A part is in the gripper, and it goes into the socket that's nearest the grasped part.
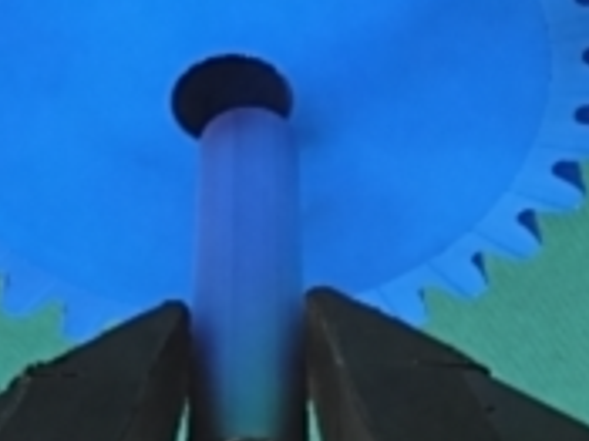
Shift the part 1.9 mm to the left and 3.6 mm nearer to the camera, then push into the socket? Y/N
No. Tilt the part's rear end 5° further from the camera, pivoting on its leading end. Then make that move, and guide it straight in.
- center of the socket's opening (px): (231, 102)
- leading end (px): (248, 146)
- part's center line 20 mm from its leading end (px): (248, 253)
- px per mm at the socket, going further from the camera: 6.3
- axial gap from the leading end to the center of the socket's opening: 4.0 mm
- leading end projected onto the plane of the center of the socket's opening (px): (247, 124)
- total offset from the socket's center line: 4.1 mm
